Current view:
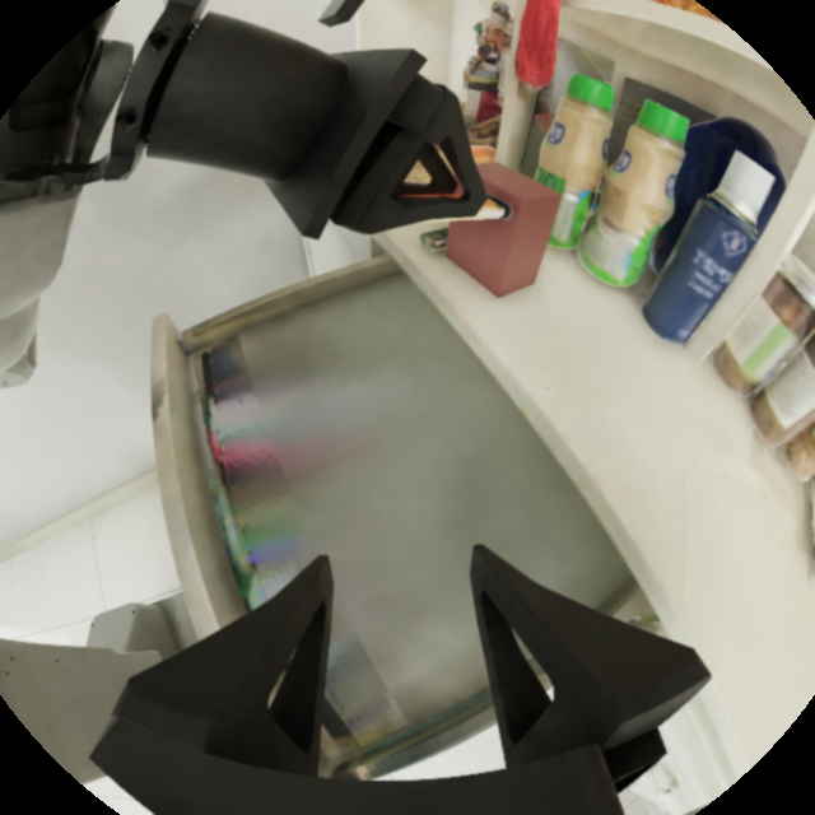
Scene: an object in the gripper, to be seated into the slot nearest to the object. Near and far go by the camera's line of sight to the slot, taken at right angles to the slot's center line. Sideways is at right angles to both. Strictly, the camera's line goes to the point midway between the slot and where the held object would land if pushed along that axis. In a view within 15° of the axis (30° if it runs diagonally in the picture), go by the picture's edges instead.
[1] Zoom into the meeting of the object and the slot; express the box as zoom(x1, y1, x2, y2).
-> zoom(430, 140, 560, 270)
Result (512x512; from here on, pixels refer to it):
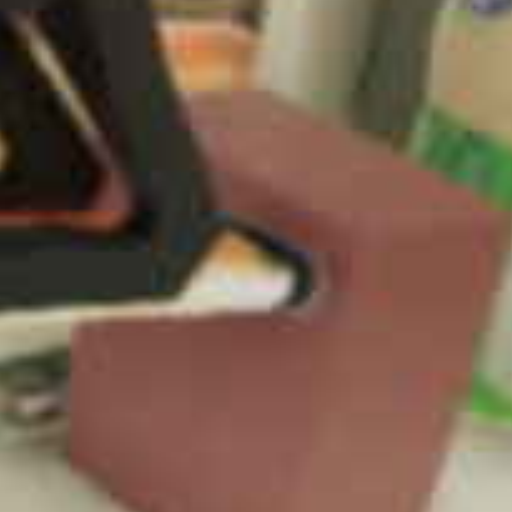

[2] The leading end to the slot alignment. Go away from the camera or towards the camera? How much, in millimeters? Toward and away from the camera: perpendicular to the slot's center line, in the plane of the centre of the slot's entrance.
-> 3.3 mm away

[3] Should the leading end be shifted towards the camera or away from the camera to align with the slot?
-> away

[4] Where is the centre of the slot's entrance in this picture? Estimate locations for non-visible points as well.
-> (262, 262)

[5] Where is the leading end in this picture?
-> (242, 263)

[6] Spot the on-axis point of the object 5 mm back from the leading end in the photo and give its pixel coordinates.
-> (220, 263)

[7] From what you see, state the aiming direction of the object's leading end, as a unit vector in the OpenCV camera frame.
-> [0.83, -0.36, 0.43]

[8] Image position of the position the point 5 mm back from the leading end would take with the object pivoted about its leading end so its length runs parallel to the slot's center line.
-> (219, 267)

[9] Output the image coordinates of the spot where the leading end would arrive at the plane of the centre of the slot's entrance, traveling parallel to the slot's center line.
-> (275, 257)
